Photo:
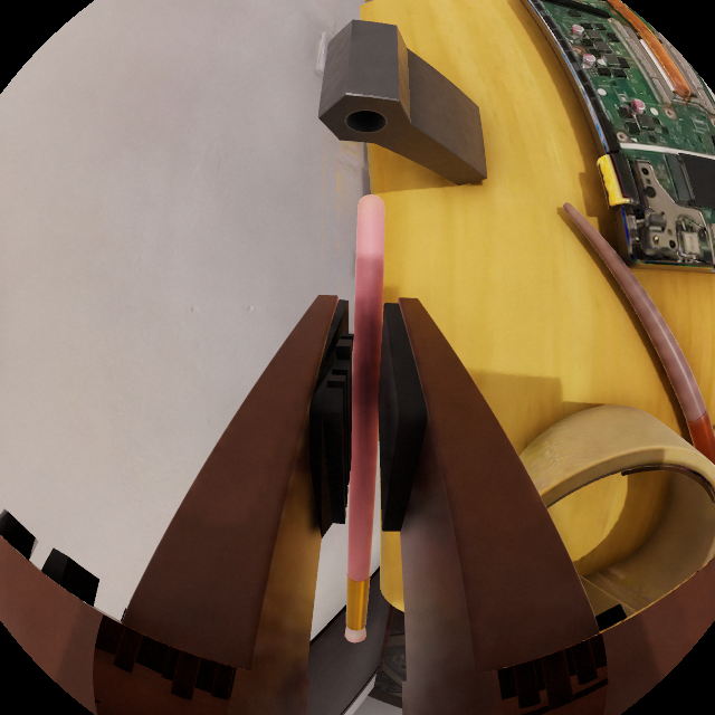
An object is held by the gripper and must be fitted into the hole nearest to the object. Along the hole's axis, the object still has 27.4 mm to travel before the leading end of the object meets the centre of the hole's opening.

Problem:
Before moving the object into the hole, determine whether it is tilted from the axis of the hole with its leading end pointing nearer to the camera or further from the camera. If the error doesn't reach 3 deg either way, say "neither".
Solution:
neither

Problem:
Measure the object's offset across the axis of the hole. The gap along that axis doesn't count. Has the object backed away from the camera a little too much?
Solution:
No

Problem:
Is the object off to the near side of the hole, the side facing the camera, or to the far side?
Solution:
near

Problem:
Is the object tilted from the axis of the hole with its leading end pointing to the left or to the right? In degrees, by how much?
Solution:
1 deg left

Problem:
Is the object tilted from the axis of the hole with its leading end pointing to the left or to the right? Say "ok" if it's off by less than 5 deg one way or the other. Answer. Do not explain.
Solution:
ok

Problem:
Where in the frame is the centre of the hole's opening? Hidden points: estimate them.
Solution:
(366, 121)

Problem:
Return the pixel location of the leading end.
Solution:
(371, 196)

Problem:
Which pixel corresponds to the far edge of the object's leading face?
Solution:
(371, 201)

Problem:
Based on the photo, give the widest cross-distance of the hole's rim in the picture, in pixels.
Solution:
40

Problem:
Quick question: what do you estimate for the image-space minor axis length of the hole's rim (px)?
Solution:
21

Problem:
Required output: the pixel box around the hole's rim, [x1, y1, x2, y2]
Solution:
[346, 110, 385, 132]

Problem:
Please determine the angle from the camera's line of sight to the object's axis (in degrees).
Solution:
66

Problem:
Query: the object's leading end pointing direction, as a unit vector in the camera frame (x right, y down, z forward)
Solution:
[0.03, -0.99, -0.11]

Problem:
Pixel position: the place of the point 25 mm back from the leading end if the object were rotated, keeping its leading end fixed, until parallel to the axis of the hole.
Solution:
(368, 291)

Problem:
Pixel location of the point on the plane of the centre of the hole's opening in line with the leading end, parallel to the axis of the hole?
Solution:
(374, 115)

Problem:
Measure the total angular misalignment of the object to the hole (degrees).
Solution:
1
